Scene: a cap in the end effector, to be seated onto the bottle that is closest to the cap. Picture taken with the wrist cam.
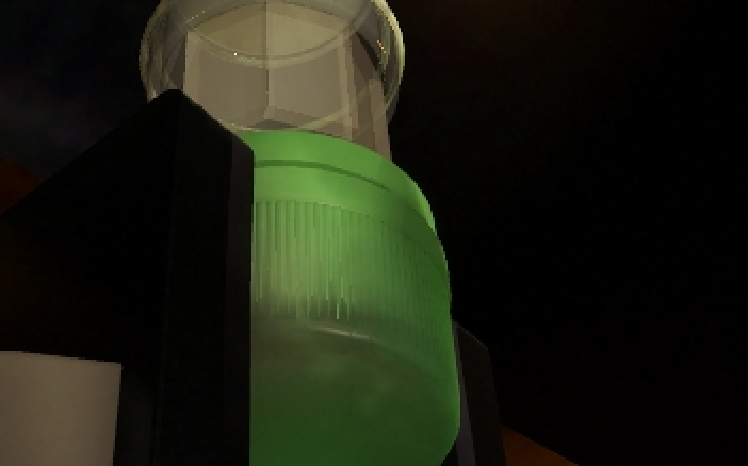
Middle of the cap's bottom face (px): x=278, y=243
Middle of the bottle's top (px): x=274, y=196
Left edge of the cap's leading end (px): x=124, y=246
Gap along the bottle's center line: 8.5 mm
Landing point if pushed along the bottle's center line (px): x=277, y=171
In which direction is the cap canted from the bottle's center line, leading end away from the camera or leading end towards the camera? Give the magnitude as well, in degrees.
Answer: 1° towards
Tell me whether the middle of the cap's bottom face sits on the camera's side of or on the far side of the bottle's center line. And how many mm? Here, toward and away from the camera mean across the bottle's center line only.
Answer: 3.1 mm to the camera's side
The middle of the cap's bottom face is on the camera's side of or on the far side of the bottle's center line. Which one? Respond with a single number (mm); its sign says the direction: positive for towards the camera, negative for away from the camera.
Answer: 3.1
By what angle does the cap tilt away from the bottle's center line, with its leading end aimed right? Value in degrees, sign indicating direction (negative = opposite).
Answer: 0
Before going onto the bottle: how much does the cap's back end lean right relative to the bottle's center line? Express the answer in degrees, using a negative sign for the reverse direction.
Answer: 0
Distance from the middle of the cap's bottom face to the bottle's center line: 3.1 mm
